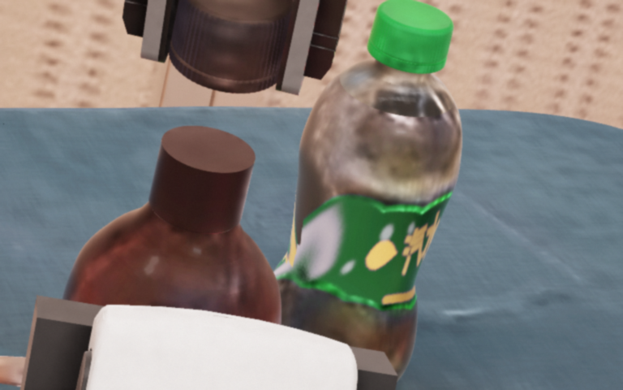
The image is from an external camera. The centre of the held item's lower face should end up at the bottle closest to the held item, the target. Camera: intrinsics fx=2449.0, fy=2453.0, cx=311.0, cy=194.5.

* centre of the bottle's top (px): [208, 148]
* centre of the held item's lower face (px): [225, 62]
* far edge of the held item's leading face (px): [232, 33]
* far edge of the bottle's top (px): [213, 127]
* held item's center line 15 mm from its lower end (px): [234, 17]
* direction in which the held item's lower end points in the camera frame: [-0.18, 0.81, 0.55]
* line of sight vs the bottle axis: 64°
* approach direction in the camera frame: [-0.21, 0.87, 0.45]
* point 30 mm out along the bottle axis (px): [229, 55]
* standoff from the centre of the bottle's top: 30.8 mm
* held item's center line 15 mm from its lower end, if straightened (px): [236, 14]
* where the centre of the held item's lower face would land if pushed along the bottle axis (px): [204, 158]

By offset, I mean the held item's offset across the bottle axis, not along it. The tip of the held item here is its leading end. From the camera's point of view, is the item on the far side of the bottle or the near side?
The near side

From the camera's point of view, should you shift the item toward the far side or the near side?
The far side

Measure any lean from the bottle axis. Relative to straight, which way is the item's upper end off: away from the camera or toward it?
Its upper end is off toward the camera.

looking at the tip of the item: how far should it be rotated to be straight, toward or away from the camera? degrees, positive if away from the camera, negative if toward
-7°
